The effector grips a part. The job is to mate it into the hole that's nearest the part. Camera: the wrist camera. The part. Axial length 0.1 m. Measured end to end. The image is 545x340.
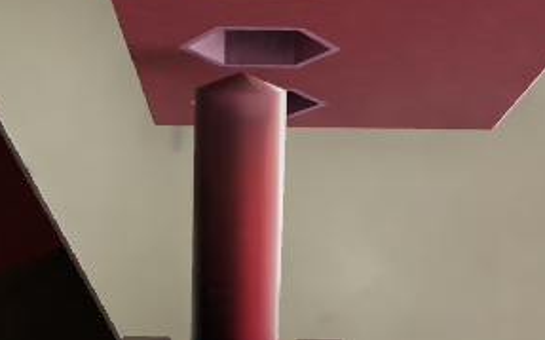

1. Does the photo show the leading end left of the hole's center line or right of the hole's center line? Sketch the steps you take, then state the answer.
Leading end at (241, 71), hole at (259, 48)
Gap along the axis ≈ 2.8 mm
Pushed straight in, it lands at (241, 47)
Its miss has a component of 18.0 px left
Scale that way ≈ 8.85 px/mm
Offset = 18.0 / 8.85 = 2.0 mm
So: left

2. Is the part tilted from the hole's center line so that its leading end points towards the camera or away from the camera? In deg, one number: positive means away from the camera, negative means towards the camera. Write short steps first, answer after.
If it were straight, the part would be seen about 76° from end-on
It's seen about 98° from end-on
Its back end leans 98 - 76 = 22° away from the camera, so its leading end points towards the camera
So: -22

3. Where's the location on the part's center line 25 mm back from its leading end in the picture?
(236, 283)

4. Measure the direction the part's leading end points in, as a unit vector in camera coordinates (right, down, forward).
[0.03, -0.96, -0.28]
